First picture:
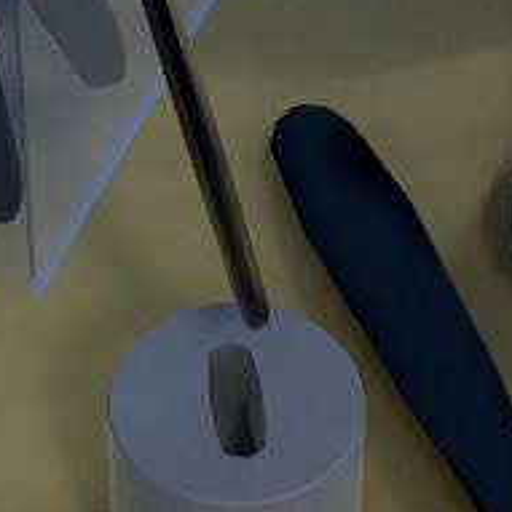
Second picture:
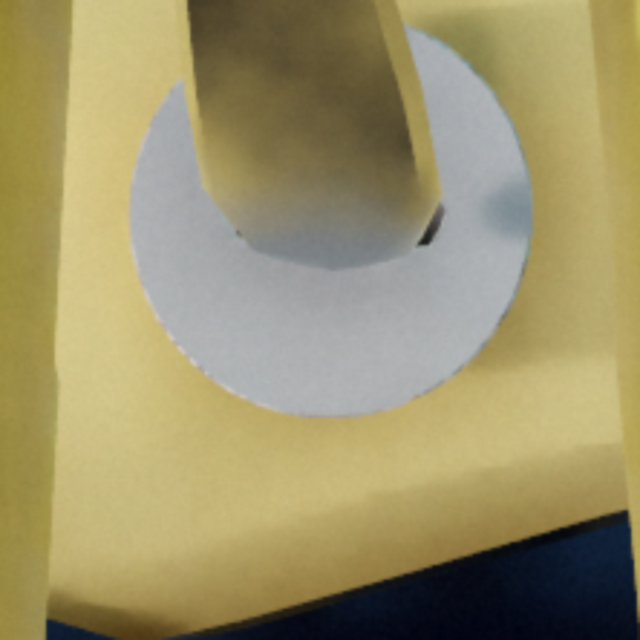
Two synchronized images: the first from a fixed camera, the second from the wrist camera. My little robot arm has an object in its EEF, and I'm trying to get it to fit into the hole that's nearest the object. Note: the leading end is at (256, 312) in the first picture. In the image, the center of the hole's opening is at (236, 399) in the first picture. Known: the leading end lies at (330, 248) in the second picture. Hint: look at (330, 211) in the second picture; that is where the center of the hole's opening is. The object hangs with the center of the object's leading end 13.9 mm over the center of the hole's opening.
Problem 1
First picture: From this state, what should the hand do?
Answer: Tilt the object's tail end 11° right, pivoting on its leading end. Move the object 2.0 mm left. Then guide it straight in.
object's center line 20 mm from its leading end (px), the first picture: (219, 191)
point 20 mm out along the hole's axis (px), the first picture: (236, 280)
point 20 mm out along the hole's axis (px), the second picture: (322, 216)
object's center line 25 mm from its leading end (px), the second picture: (327, 174)
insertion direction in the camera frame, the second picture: [-0.01, 0.15, 0.99]
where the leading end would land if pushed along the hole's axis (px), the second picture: (336, 243)
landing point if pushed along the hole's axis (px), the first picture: (255, 394)
